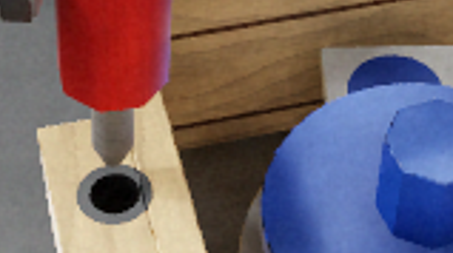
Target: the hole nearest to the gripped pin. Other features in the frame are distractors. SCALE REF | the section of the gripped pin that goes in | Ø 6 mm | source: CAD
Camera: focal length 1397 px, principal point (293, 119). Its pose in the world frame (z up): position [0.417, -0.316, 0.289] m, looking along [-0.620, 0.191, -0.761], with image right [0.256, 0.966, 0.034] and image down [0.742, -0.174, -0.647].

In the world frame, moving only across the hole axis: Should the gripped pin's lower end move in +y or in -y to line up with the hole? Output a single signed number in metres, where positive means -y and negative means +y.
0.001
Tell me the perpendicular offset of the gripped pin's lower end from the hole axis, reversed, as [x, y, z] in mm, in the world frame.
[3.7, -0.6, 0.0]
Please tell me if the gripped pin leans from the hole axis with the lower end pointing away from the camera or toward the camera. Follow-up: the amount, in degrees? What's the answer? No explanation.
1 degree toward
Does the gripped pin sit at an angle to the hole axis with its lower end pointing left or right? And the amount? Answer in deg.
4 degrees left
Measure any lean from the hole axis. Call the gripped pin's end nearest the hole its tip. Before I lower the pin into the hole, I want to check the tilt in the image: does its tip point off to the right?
No
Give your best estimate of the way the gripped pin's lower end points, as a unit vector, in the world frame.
[0.02, -0.07, -1.00]
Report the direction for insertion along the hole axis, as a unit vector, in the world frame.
[0.00, 0.00, -1.00]
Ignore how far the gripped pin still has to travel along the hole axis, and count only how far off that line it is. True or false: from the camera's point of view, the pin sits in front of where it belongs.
False
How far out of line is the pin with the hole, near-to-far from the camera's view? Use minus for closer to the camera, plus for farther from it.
+4 mm
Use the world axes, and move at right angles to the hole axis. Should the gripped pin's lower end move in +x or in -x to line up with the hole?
+x
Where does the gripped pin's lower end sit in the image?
(112, 159)
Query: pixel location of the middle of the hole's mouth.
(114, 193)
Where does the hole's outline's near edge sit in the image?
(116, 214)
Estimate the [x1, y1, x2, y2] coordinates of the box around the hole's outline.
[89, 173, 140, 214]
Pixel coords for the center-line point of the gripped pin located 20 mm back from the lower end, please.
(112, 62)
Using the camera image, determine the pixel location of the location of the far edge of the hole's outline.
(112, 174)
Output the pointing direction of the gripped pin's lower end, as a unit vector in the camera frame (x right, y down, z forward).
[-0.10, 0.67, 0.74]
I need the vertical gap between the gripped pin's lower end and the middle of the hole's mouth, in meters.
0.003
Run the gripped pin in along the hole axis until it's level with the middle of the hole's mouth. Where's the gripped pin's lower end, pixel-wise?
(114, 173)
